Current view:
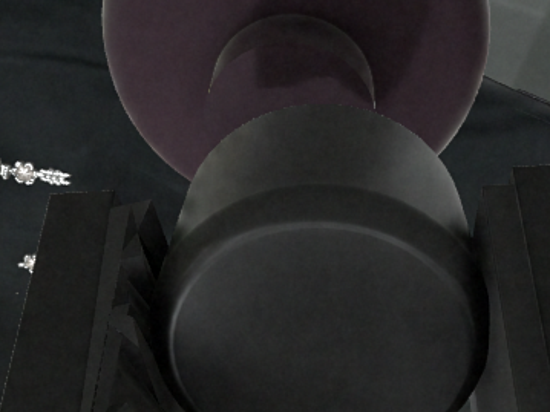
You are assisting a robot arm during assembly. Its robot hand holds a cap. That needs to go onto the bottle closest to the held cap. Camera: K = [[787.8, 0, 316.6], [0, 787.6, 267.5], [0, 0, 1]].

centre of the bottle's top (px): (290, 125)
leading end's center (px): (322, 235)
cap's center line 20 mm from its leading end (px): (320, 334)
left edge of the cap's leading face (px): (182, 228)
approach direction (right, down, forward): [0.01, -0.62, 0.79]
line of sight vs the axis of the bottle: 28°
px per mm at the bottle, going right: 6.6
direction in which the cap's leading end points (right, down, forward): [0.02, -0.53, 0.85]
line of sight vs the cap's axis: 30°
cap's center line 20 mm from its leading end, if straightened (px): (320, 350)
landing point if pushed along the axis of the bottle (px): (323, 123)

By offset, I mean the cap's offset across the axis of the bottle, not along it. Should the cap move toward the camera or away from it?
away

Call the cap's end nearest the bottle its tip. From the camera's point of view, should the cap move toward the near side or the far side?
Toward the far side.

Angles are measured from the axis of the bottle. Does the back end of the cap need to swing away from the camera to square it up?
Yes
